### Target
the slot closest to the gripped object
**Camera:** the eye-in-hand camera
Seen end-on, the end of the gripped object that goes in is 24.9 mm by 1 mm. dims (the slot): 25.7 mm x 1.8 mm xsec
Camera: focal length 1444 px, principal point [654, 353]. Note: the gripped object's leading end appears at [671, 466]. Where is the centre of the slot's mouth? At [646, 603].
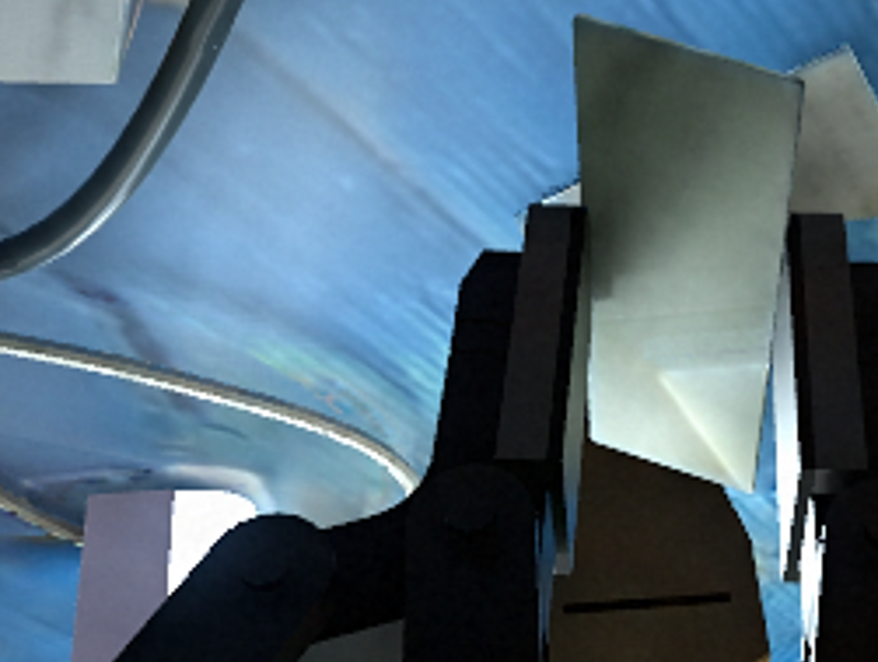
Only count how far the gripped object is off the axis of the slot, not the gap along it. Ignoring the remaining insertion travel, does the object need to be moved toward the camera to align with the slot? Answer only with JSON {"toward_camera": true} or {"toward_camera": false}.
{"toward_camera": true}

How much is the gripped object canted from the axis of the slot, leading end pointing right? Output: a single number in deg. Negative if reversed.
0

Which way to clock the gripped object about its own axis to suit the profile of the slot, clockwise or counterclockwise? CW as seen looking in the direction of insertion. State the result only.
Counterclockwise

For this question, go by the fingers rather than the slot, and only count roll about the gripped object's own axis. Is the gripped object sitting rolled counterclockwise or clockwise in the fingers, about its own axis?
Clockwise
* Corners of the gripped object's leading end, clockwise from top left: [594, 436], [752, 493], [749, 498], [591, 441]
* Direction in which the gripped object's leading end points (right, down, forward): [-0.01, 0.66, 0.75]
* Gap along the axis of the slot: 31.5 mm
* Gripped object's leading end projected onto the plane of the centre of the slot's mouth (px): [664, 590]
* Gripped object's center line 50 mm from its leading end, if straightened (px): [684, 196]
